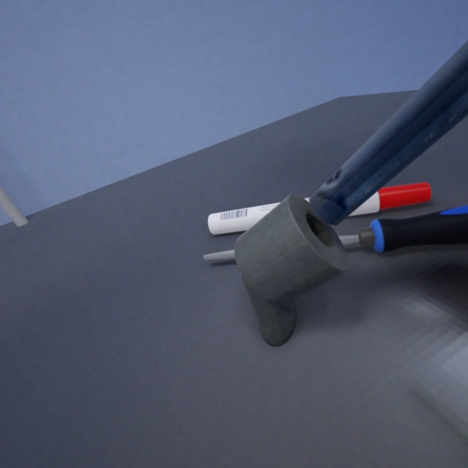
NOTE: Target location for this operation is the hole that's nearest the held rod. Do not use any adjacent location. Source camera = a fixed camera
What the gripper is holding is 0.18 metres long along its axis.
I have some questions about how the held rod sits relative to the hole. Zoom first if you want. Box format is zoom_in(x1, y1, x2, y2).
zoom_in(250, 80, 460, 290)
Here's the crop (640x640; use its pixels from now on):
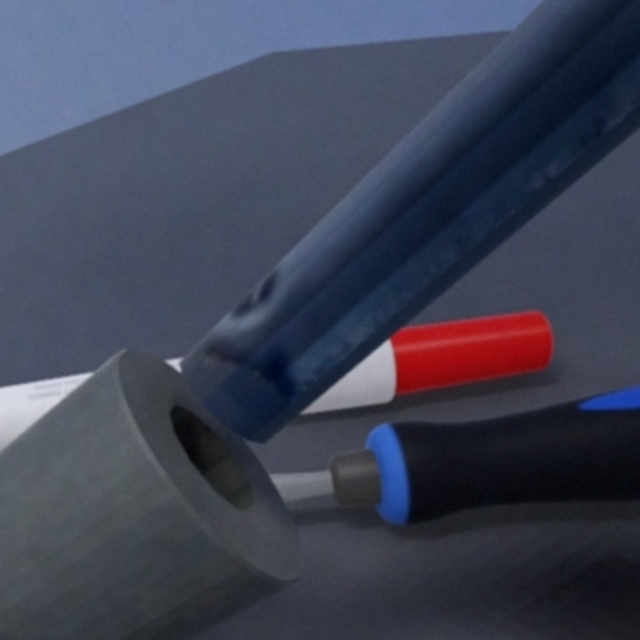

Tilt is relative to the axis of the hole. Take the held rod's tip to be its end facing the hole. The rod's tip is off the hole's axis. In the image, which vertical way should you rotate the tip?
Up

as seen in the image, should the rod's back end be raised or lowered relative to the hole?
it should be lowered.

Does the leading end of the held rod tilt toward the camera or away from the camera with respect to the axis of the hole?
away

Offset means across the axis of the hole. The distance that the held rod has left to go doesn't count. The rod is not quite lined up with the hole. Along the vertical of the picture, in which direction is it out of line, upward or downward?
Upward

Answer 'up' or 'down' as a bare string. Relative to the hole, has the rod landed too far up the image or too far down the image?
up
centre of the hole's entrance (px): [213, 457]
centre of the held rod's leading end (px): [223, 399]
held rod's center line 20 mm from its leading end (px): [363, 271]
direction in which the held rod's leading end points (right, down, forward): [-0.55, 0.63, 0.55]
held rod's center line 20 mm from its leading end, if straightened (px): [380, 286]
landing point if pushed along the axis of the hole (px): [190, 423]
